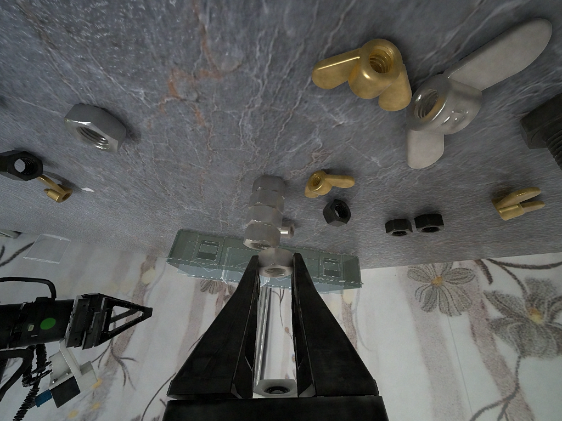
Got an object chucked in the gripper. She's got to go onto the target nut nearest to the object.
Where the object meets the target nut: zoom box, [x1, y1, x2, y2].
[230, 210, 330, 310]
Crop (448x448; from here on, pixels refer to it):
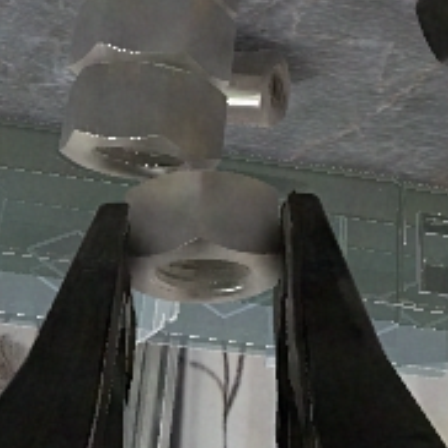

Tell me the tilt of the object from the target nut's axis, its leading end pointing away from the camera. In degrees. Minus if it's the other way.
12

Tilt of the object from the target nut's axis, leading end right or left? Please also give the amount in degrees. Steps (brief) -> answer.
Leading end at (202,200)
10 mm back along its center line: (202,260)
If it were straight, that would be at (195,263)
The difference has a component of 6.4 px right
At about 6.46 px/mm, that's 6.4 / 6.46 = 1.0 mm
Its rear end leans asin(1.0 / 10) = 6° that way, so its leading end points left
So: left, 6 deg
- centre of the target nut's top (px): (138,163)
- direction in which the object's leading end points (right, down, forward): [-0.02, -0.80, 0.60]
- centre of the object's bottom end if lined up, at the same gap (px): (134,186)
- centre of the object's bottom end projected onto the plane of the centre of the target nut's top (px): (205,178)
